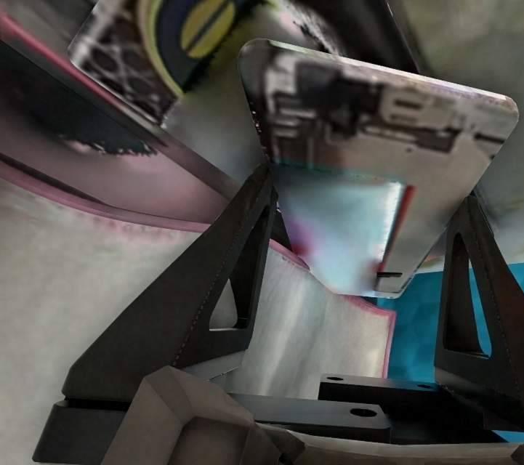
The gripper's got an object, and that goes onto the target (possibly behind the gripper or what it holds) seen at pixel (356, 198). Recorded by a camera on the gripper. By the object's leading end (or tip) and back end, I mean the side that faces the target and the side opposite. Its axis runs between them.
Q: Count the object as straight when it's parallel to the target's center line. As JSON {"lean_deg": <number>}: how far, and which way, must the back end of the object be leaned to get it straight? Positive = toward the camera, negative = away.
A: {"lean_deg": -3.9}
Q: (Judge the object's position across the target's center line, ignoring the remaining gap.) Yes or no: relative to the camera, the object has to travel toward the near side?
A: Yes
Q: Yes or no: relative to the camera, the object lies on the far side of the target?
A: Yes
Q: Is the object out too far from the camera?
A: Yes
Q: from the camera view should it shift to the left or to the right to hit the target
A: to the left
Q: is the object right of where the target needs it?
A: yes
